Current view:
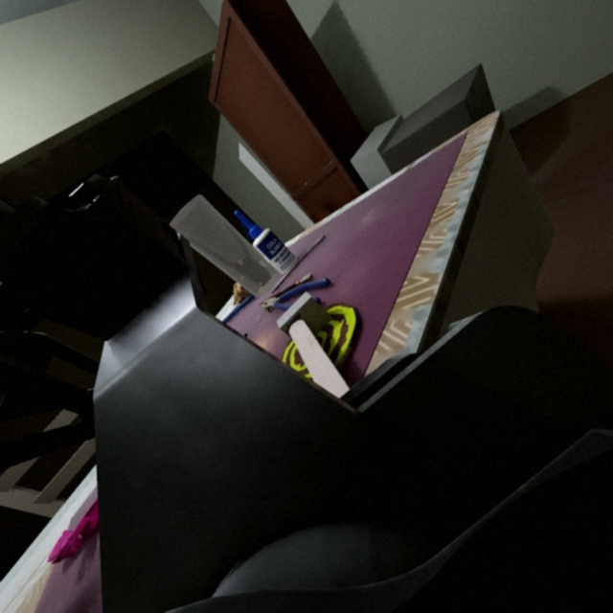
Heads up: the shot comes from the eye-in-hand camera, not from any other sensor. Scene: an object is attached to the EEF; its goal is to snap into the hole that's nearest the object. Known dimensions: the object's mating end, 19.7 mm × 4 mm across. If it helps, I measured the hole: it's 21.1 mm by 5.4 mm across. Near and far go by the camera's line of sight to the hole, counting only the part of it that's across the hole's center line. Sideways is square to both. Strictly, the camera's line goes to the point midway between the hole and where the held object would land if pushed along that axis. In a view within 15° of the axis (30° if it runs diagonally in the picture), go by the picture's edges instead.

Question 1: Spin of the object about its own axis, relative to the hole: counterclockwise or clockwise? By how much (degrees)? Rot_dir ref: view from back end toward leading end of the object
Clockwise, 5°

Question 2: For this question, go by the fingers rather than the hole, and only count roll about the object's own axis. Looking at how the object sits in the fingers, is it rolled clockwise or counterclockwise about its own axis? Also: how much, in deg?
0°

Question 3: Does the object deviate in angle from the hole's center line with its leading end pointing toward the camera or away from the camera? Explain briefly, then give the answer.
If it were straight, the object would be seen about 26° from end-on
It's seen about 33° from end-on
Its back end leans 33 - 26 = 7° away from the camera, so its leading end points toward the camera
Answer: Toward
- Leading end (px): [295, 324]
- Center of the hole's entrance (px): [293, 321]
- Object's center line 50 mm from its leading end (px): [310, 350]
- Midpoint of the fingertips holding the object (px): [369, 451]
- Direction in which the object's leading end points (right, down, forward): [-0.32, -0.41, 0.86]
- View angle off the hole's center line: 25°
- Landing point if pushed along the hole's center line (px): [294, 323]
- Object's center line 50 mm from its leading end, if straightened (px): [307, 345]
